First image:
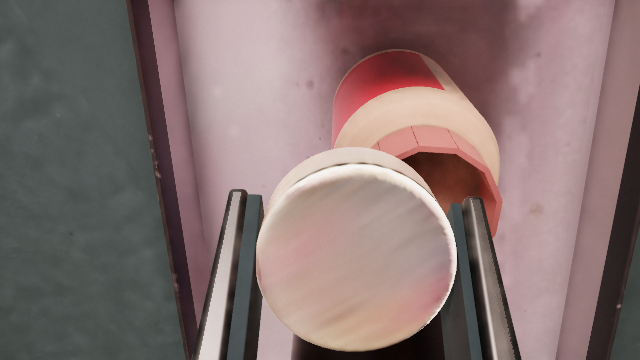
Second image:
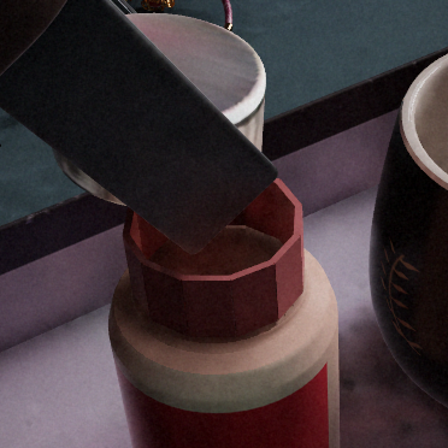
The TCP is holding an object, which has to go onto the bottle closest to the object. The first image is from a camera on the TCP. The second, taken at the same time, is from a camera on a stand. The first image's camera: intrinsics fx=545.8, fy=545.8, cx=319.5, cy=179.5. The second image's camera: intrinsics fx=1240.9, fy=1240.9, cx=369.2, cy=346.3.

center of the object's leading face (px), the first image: [351, 230]
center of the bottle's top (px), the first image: [428, 213]
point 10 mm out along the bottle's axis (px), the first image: [435, 233]
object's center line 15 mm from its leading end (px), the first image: [354, 258]
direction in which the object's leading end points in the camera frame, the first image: [0.01, -0.29, 0.96]
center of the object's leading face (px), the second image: [158, 148]
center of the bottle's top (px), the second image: [213, 220]
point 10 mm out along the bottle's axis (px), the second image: [208, 179]
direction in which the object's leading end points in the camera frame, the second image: [-0.11, 0.72, 0.69]
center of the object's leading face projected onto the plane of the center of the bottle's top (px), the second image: [161, 172]
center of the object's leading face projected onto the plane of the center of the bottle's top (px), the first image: [351, 218]
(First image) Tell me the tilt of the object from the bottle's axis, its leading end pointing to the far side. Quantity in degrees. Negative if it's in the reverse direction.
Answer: 5.9
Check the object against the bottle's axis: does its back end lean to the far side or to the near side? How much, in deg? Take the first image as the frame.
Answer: near side, 5.9°
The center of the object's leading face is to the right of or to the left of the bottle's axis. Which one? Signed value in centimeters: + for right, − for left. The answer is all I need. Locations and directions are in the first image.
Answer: -1.86
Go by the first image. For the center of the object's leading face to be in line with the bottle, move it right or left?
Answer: right
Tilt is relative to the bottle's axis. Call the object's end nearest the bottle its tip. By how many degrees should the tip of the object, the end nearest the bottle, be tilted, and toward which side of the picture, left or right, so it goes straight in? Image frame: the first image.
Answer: 2.4° to the right
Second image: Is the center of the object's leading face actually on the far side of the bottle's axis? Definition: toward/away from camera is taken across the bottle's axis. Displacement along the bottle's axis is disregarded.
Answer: yes
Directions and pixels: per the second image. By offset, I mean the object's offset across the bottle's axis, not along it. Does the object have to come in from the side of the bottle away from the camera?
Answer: Yes
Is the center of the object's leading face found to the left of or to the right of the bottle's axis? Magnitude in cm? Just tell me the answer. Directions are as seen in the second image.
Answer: left, 0.89 cm
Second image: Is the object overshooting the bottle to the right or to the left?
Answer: left
